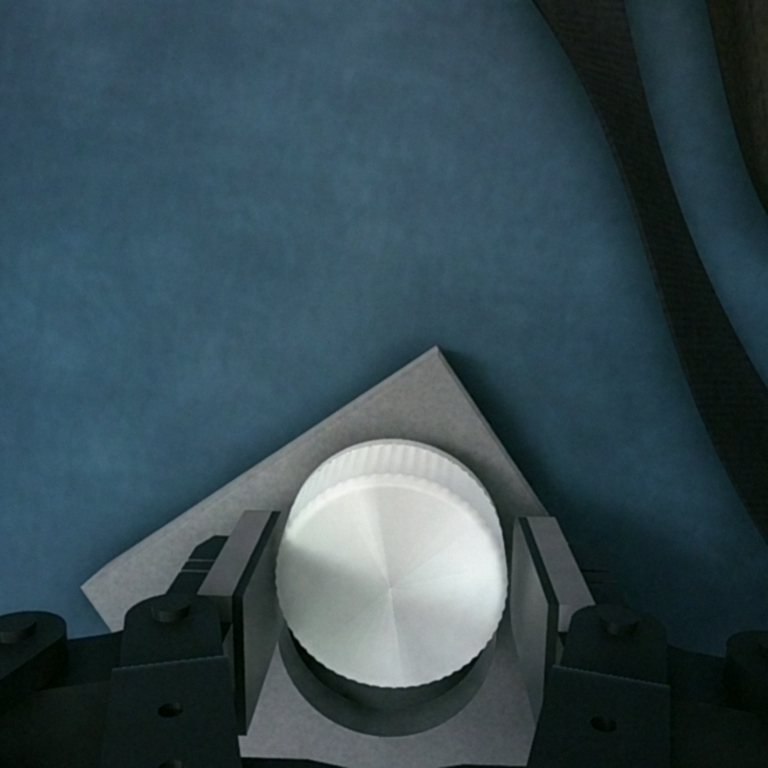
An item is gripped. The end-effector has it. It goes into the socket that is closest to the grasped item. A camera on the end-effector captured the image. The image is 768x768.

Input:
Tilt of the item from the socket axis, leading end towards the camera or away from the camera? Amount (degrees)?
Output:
towards, 8.6°
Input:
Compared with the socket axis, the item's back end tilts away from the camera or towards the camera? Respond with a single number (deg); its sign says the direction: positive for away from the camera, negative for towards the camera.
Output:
+8.6
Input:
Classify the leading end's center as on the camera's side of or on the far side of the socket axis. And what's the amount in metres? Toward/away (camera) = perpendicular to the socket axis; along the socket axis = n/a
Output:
camera's side, 0.0202 m
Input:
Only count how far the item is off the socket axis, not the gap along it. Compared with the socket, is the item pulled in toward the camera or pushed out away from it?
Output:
Pulled in
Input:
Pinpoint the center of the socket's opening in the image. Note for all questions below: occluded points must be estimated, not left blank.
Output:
(385, 631)
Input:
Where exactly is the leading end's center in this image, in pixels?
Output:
(394, 540)
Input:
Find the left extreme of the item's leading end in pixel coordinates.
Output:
(287, 531)
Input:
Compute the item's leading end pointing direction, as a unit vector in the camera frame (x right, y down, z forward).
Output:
[0.04, -0.25, 0.97]
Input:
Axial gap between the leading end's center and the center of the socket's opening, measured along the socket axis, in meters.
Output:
0.0052 m
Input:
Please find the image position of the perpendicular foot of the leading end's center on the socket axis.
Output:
(384, 641)
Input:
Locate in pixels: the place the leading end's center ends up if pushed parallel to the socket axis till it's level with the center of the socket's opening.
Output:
(395, 533)
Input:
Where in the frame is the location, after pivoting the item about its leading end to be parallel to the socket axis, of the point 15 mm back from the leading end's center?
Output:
(392, 565)
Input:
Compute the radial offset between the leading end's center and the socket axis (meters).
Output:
0.0202 m
